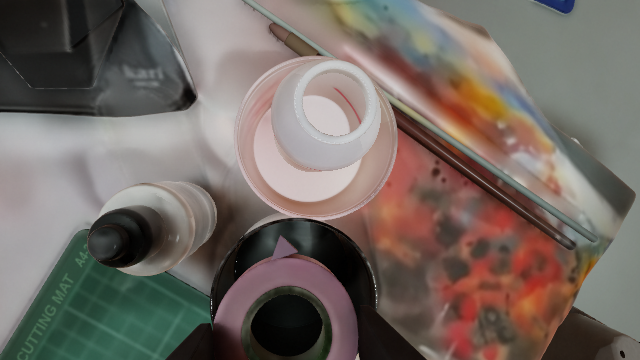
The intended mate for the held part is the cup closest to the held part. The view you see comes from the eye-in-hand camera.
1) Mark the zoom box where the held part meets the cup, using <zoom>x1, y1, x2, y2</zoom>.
<zoom>120, 60, 420, 360</zoom>
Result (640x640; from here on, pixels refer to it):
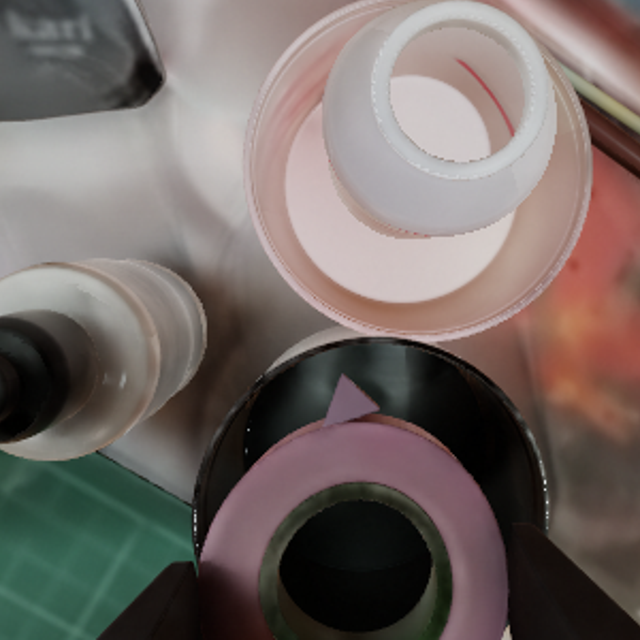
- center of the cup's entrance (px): (374, 516)
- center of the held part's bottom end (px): (355, 551)
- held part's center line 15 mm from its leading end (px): (354, 573)
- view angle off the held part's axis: 10.7 degrees
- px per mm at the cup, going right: 5.5
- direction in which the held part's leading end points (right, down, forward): [-0.07, 0.16, 0.98]
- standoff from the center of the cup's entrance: 21 mm
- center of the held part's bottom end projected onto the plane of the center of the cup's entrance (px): (353, 509)
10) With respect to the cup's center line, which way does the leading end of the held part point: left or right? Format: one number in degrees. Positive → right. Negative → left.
0.8
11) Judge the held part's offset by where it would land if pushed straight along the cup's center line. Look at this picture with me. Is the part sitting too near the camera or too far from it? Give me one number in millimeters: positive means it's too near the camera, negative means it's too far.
+2 mm
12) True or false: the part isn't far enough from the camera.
True
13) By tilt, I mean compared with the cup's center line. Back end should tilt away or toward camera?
away
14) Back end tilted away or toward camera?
toward
